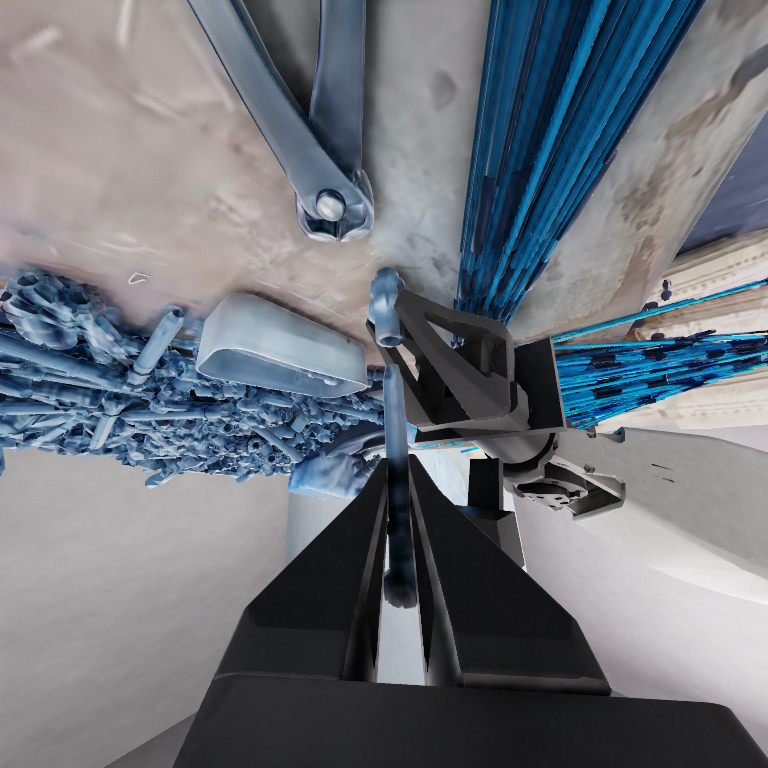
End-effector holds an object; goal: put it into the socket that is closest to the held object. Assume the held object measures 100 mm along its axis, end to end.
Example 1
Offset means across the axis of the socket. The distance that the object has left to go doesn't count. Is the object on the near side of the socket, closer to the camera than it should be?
No
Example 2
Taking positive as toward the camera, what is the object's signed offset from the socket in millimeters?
-2.4 mm
